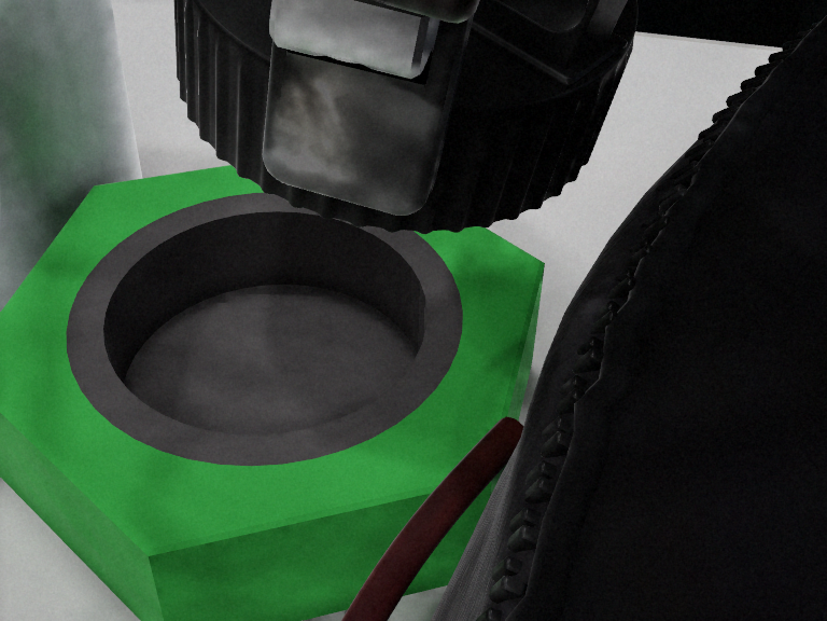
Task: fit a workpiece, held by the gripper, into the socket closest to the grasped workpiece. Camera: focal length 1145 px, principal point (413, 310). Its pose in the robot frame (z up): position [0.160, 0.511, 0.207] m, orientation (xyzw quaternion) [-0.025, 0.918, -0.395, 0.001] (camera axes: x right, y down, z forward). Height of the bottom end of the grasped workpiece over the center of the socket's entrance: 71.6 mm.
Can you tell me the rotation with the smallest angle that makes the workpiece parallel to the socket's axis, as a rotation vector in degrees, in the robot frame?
[4, 8, 0]

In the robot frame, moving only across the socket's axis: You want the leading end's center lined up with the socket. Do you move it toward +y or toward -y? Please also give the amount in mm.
21 mm -y

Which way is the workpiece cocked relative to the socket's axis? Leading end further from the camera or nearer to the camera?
further

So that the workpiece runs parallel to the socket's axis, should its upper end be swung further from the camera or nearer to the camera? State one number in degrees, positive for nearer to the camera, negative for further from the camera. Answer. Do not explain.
-5

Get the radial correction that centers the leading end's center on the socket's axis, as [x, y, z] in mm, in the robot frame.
[28.2, -20.6, 0.0]

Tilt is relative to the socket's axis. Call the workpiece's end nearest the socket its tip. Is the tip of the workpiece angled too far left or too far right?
Too far left

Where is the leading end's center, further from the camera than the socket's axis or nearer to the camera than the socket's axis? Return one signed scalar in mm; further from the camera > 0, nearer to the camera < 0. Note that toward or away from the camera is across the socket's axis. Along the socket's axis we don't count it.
-24

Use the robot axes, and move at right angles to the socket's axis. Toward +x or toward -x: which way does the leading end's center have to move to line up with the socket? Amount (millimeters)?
28 mm +x

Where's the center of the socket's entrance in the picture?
(267, 311)

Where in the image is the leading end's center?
(391, 86)

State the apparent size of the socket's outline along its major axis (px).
323

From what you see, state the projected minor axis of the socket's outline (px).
220

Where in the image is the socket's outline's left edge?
(104, 319)

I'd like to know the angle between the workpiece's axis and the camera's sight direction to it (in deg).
53

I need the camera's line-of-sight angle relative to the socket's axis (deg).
47

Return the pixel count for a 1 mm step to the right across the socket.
4.6

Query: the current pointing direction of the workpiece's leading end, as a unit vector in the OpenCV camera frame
[-0.16, 0.66, 0.74]

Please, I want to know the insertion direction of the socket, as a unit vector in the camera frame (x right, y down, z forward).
[-0.02, 0.73, 0.69]

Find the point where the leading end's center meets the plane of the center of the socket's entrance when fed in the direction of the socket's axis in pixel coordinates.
(389, 387)
